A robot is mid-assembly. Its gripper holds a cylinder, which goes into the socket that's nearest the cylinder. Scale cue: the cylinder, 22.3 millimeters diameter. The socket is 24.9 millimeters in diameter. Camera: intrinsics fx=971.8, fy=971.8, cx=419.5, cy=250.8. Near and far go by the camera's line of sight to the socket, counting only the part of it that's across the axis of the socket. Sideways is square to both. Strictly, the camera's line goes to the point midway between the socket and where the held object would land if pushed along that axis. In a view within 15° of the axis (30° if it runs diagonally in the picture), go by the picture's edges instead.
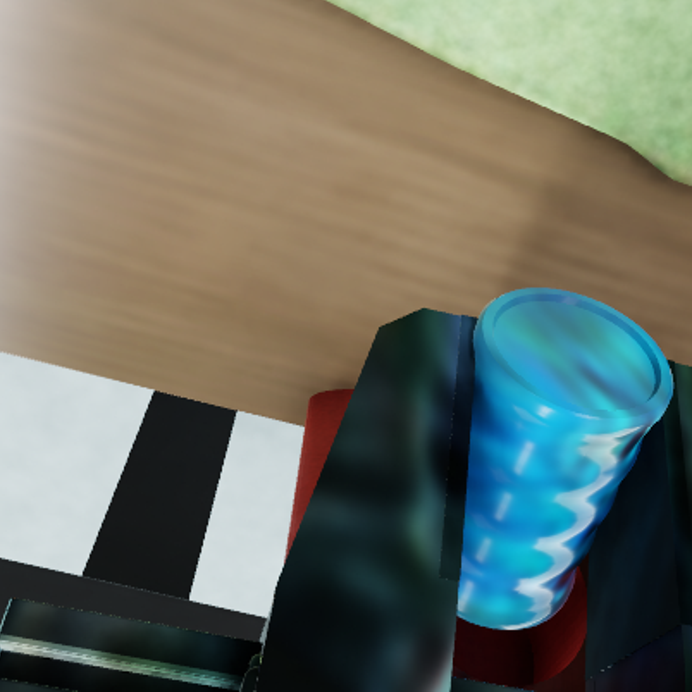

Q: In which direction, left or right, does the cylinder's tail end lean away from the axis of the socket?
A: Left

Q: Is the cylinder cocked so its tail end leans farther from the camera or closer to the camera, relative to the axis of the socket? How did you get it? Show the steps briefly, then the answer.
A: Leading end at [487, 555]
30 mm back along its center line: [561, 382]
If it were straight, that would be at [574, 423]
The difference has a component of 30.2 px farther from the camera
At about 6.72 px/mm, that's 30.2 / 6.72 = 4.5 mm
Its tail end leans asin(4.5 / 30) = 9° that way, so its leading end points closer to the camera
So: Farther

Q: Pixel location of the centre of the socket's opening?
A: [498, 587]

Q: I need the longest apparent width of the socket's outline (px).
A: 200 px

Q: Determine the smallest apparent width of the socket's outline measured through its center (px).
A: 166 px

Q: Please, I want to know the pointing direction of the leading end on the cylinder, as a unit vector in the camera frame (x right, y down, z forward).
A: [-0.24, 0.81, 0.54]

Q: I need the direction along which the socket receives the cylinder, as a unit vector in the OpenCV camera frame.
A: [-0.26, 0.68, 0.68]

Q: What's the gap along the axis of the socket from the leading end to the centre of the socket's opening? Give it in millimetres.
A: 4.4 mm

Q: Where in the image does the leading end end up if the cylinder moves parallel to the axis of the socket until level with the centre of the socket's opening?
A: [477, 570]

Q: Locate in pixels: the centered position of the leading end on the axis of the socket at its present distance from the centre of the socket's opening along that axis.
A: [509, 572]
